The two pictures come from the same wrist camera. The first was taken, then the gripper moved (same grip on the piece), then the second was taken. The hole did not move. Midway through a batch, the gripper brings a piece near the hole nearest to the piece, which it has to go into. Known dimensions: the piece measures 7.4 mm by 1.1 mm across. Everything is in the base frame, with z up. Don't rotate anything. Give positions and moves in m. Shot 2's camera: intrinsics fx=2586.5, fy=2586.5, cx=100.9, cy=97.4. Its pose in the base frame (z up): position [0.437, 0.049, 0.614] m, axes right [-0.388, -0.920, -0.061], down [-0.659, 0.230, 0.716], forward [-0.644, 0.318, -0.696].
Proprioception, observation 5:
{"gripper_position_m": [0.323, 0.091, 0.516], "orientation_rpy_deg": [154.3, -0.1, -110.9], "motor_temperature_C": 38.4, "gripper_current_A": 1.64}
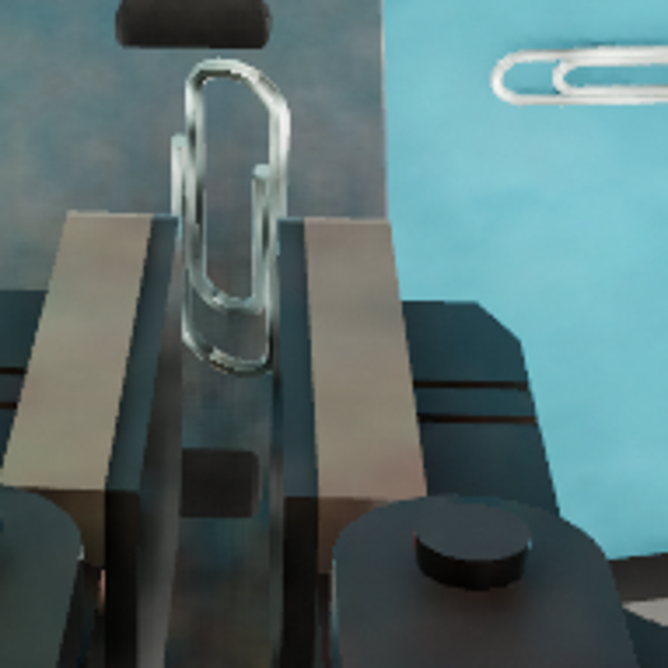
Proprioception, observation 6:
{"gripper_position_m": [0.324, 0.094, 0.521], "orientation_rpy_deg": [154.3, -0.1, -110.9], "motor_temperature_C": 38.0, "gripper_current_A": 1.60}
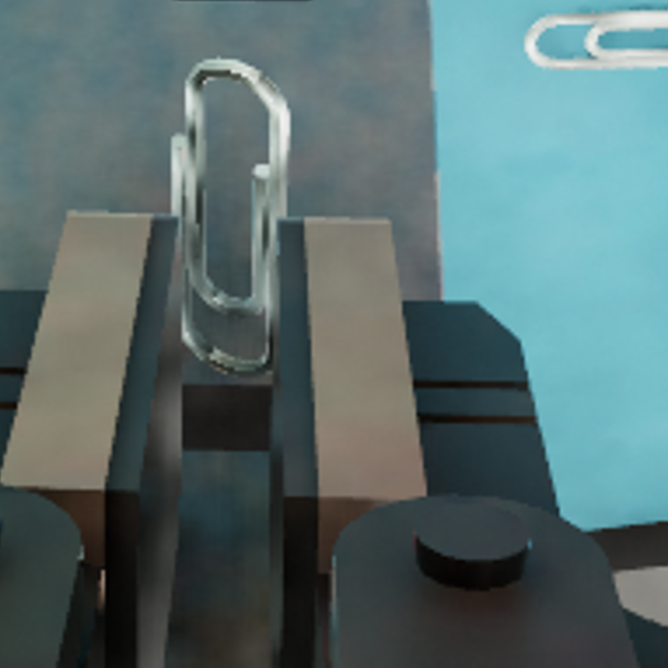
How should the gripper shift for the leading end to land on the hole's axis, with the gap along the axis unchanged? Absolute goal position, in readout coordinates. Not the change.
[0.324, 0.094, 0.523]
